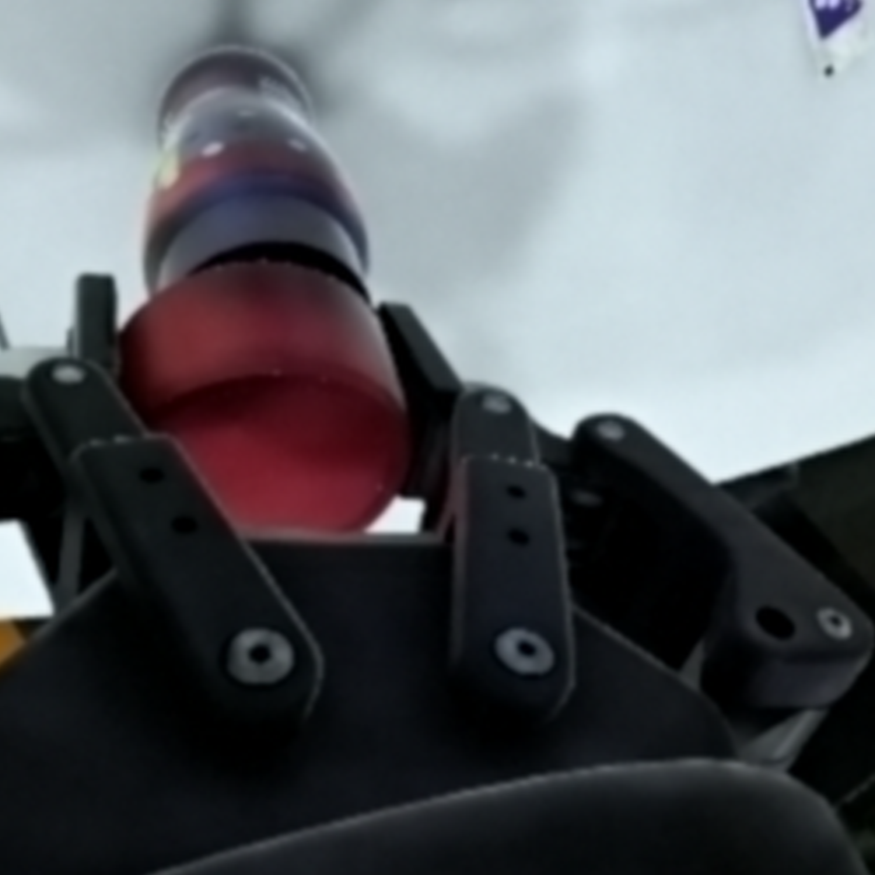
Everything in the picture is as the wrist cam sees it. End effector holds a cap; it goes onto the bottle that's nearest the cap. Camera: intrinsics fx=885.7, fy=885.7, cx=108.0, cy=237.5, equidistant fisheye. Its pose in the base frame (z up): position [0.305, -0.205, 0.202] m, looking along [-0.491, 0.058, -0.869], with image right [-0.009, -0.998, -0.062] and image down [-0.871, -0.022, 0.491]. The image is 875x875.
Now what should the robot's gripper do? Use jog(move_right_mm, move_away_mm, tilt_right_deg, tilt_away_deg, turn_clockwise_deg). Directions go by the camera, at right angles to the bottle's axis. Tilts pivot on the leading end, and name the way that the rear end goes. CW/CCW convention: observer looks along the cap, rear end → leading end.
jog(4.8, -2.0, 0, -4, 0)
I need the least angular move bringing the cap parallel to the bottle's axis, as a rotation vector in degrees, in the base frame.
[-1, 4, 0]
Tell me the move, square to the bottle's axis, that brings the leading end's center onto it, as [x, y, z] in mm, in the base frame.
[2.9, -4.3, 0.0]
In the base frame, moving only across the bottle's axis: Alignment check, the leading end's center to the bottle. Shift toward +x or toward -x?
+x
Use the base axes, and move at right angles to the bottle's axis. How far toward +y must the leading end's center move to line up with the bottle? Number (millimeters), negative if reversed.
-4.3
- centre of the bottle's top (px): (267, 335)
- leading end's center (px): (246, 374)
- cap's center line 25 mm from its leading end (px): (256, 475)
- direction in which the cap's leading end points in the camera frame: [0.05, -0.55, 0.84]
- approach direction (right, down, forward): [0.06, -0.49, 0.87]
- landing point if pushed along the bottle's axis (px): (243, 346)
